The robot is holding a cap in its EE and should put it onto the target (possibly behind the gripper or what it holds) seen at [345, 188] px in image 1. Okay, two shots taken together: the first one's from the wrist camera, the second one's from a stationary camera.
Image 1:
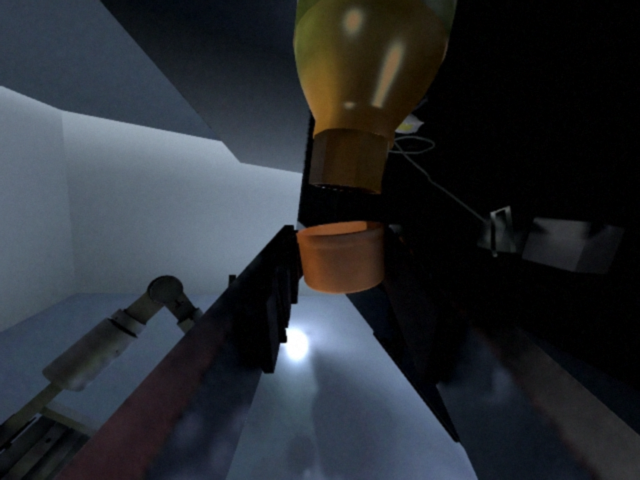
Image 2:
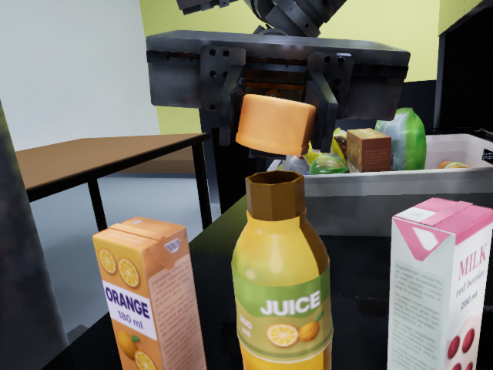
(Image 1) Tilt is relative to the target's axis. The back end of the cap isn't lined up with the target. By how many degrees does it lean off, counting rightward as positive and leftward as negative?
+14°
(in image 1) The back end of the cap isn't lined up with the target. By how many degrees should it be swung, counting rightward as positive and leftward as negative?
-14°
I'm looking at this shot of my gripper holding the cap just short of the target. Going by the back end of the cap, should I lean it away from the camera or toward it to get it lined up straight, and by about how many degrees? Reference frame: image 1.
Toward the camera, 2°
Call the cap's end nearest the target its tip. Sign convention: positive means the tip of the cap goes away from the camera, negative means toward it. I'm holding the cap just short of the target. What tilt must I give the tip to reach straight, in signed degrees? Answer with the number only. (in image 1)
2
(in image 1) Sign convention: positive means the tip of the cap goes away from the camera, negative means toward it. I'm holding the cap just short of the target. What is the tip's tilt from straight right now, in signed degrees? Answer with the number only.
-2
